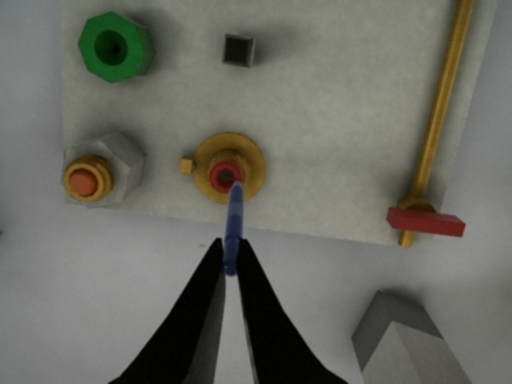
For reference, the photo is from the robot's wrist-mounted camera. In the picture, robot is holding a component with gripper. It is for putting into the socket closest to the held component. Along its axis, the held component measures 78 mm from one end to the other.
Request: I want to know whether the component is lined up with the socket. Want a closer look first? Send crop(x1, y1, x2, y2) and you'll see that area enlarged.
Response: crop(170, 140, 270, 240)
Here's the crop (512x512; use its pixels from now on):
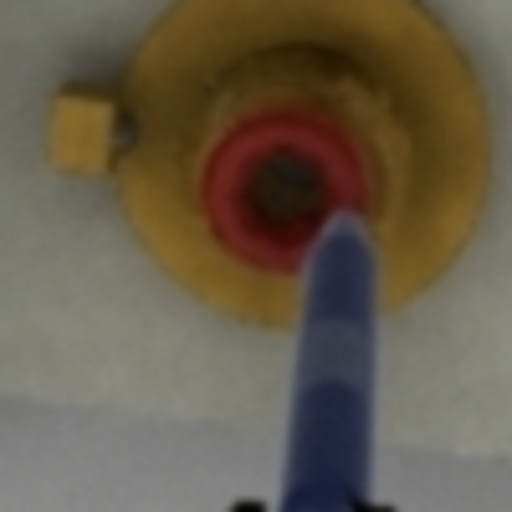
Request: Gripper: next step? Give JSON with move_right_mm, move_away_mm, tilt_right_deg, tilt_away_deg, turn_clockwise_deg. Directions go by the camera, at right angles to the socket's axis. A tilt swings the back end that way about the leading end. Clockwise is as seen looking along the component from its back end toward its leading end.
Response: {"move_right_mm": -7.1, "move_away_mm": -0.1, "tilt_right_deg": -5, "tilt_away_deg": -7, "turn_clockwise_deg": 0}
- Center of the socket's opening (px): [283, 197]
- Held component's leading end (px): [345, 223]
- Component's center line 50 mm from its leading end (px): [327, 470]
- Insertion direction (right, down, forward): [0.04, -0.30, 0.95]
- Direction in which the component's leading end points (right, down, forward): [-0.01, -0.44, 0.90]
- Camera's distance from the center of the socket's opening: 22.4 cm
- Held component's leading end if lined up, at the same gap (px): [282, 200]
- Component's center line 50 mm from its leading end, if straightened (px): [298, 388]
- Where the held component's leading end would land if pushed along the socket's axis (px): [346, 220]
